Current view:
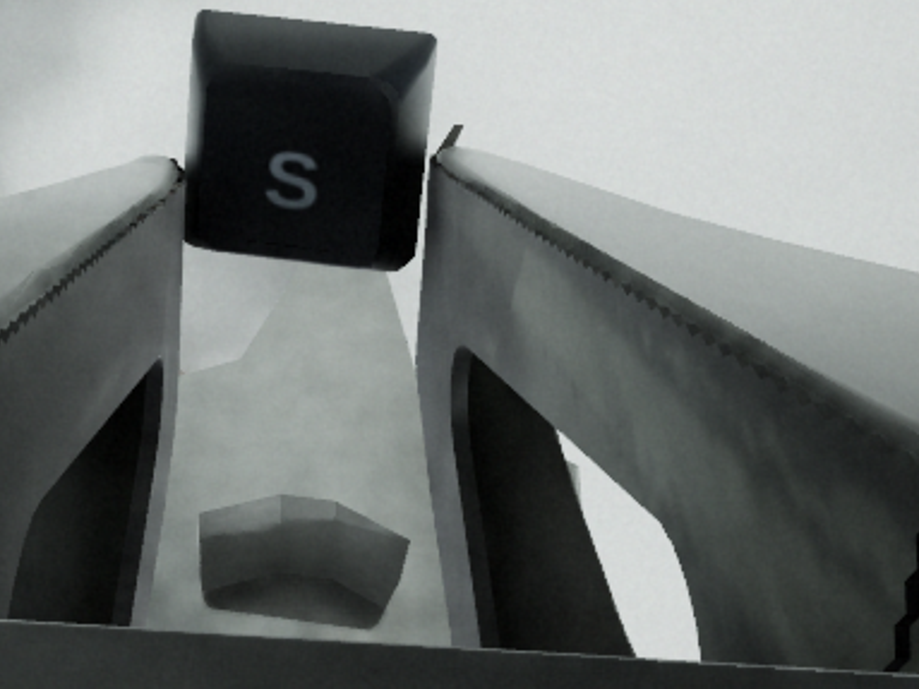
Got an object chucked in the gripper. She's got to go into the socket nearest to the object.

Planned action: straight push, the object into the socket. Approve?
No. Tilt the object's rear end 4° left and 15° to the near side, pivoting on its leading end. Move the object 1 mm right and 2 mm to the far side. Then push it straight in.
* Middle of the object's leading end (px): x=292, y=263
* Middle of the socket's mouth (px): x=298, y=555
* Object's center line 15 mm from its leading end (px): x=307, y=70
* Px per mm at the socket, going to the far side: 9.6
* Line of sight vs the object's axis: 65°
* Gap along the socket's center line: 34 mm
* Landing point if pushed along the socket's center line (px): x=289, y=573
